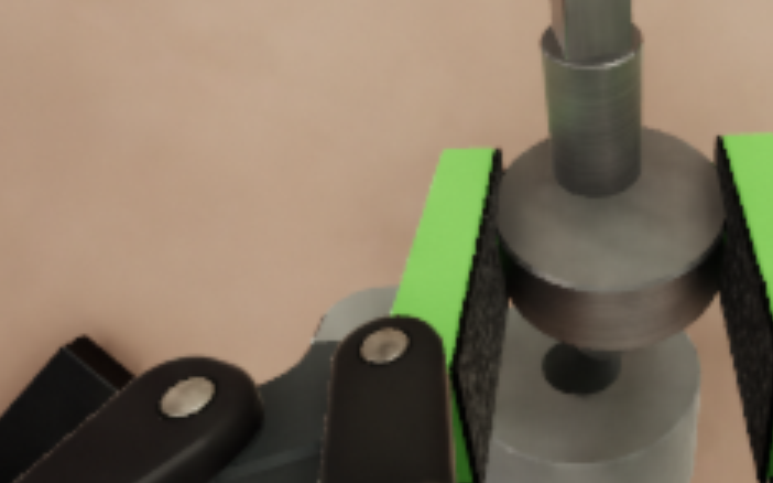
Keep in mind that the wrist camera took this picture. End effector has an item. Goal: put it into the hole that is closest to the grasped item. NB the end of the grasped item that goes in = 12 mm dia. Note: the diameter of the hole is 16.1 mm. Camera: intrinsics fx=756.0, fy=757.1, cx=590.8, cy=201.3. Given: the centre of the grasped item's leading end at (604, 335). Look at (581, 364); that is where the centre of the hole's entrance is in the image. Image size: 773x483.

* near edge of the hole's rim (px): (582, 395)
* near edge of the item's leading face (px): (606, 361)
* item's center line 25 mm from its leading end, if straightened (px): (602, 234)
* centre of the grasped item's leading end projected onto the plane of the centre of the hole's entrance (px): (605, 362)

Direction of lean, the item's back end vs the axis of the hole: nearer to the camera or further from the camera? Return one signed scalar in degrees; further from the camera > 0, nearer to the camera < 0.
-10

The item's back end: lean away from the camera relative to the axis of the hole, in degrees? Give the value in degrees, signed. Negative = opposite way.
-10

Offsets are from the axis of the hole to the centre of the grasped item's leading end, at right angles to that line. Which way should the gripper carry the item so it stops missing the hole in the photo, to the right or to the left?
It should carry it to the left.

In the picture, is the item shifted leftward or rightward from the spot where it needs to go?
It's shifted rightward.
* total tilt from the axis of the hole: 10 degrees
